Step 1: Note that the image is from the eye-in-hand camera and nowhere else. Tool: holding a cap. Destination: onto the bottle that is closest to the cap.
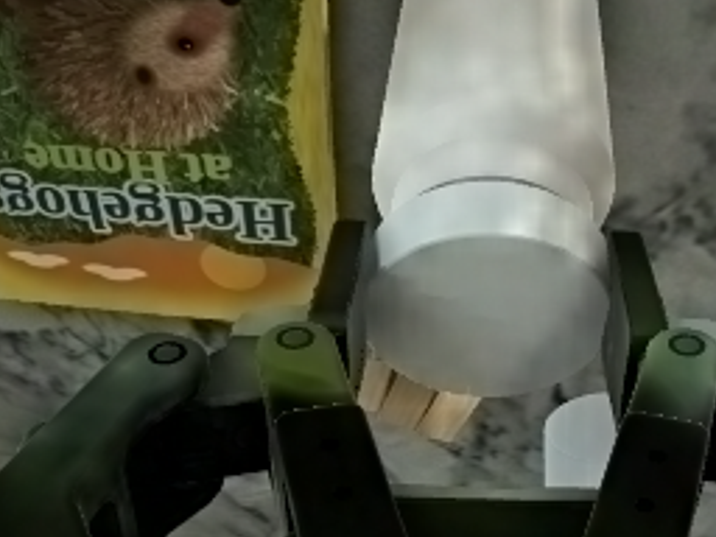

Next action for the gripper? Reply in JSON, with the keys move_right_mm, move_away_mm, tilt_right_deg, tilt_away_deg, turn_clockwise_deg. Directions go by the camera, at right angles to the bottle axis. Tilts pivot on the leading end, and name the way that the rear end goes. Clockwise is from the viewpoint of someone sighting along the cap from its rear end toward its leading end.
{"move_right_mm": 0.3, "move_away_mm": 2.4, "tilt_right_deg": -1, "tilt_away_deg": -2, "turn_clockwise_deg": 0}
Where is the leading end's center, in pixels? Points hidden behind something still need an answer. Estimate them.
(488, 271)
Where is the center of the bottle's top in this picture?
(490, 254)
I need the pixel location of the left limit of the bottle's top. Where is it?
(385, 250)
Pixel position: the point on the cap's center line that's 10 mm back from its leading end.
(488, 311)
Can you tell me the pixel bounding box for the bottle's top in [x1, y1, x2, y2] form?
[386, 175, 595, 324]
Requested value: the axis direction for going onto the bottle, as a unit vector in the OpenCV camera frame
[0.03, -0.65, 0.76]
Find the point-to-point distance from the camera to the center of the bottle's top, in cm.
21.1 cm
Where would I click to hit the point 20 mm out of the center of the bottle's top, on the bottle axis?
(487, 331)
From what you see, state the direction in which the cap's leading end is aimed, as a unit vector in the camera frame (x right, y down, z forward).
[0.01, -0.67, 0.74]
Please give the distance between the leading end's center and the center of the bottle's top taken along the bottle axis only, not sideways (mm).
7.0 mm
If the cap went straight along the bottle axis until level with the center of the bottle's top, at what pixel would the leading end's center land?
(489, 246)
